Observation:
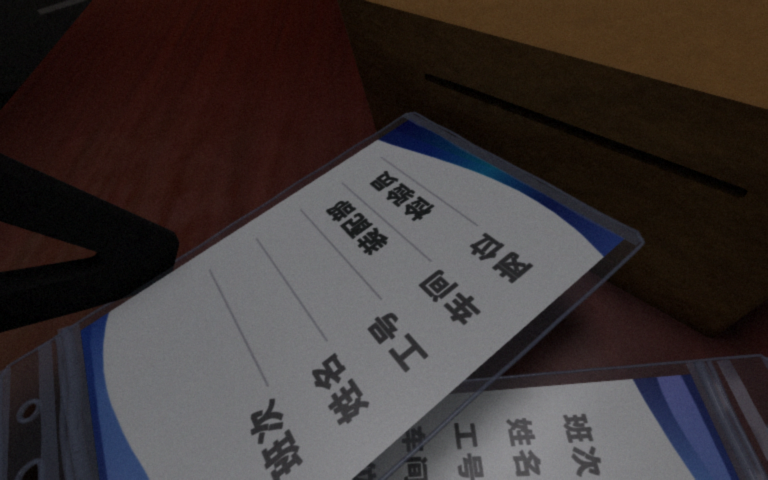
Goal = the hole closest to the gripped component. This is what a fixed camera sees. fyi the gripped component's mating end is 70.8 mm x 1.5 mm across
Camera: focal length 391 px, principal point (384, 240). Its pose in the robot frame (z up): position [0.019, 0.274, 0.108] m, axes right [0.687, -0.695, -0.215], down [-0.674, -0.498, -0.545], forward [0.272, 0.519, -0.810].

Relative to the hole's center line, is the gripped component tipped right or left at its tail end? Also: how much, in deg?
Left, 9°
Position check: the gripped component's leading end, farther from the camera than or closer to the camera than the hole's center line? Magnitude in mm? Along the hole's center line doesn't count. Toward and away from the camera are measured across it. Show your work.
Leading end at (502, 159), hole at (549, 121)
Gap along the axis ≈ 7.3 mm
Pushed straight in, it lands at (521, 140)
Its miss has a component of 32.6 px farther from the camera
Scale that way ≈ 3.16 px/mm
Offset = 32.6 / 3.16 = 10.3 mm
Answer: Farther, 10.3 mm
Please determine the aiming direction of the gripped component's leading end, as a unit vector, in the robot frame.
[0.99, -0.14, -0.05]
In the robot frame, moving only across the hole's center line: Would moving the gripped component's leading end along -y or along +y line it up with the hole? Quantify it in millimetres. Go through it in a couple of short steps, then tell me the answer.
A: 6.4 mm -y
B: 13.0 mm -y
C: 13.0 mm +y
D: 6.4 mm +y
Move right ≈ 1.7 mm, along [0.00, -0.89, -0.47]
Move farther from the camera ≈ -10.3 mm, along [0.00, 0.47, -0.89]
y: 1.7 × -0.89 + -10.3 × 0.47 = -6.4 mm
Answer: A
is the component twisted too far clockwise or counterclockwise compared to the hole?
counterclockwise
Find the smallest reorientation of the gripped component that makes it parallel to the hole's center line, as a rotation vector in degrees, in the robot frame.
[0, -3, 8]
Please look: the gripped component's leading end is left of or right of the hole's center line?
Left
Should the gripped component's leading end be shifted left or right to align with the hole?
Right
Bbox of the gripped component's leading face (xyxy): [413, 113, 647, 233]
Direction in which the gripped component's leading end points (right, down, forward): [0.79, -0.57, 0.24]
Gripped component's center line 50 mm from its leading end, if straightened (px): (352, 312)
